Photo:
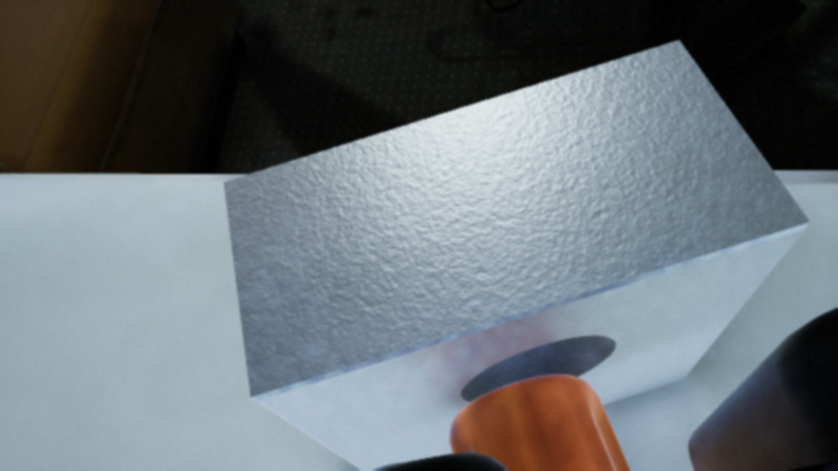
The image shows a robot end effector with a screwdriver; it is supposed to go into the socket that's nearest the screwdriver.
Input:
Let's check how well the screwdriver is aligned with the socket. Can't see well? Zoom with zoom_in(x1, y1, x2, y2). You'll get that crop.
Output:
zoom_in(290, 101, 660, 471)
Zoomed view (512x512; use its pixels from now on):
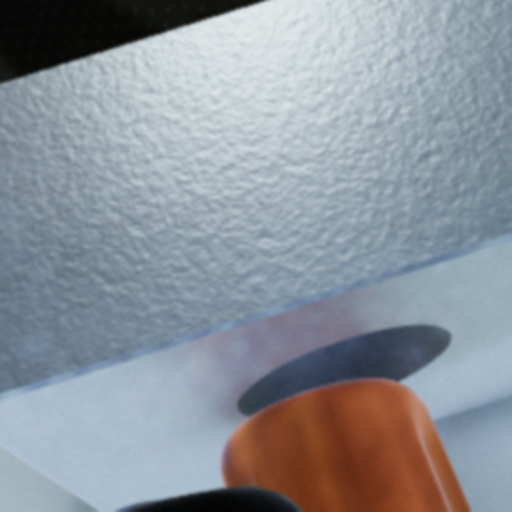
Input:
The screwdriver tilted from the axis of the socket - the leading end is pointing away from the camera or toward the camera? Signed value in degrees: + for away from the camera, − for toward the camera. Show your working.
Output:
Leading end at (312, 411)
10 mm back along its center line: (336, 480)
If it were straight, that would be at (336, 480)
The difference has a component of 0.2 px toward the camera
At about 1.24 px/mm, that's 0.2 / 1.24 = 0.2 mm
Its rear end leans asin(0.2 / 10) = 1° that way, so its leading end points away from the camera
=> 1
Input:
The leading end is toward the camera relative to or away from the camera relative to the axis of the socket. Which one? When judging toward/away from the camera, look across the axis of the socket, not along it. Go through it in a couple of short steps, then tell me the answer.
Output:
Leading end at (312, 411), socket at (344, 375)
Gap along the axis ≈ 2.9 mm
Pushed straight in, it lands at (305, 392)
Its miss has a component of 3.5 px away from the camera
Scale that way ≈ 1.84 px/mm
Offset = 3.5 / 1.84 = 1.9 mm
=> Away
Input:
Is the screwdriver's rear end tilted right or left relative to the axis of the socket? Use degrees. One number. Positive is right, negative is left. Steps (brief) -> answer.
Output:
Leading end at (312, 411)
10 mm back along its center line: (336, 480)
If it were straight, that would be at (336, 480)
The difference has a component of 0.1 px left
At about 7.23 px/mm, that's 0.1 / 7.23 = 0.0 mm
Its rear end leans asin(0.0 / 10) = 0° that way
=> 0
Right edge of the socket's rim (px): (451, 338)
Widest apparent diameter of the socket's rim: 226 px
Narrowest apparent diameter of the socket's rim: 60 px
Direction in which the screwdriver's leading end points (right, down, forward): [-0.26, -0.82, 0.52]
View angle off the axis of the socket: 75°
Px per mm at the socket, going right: 7.0
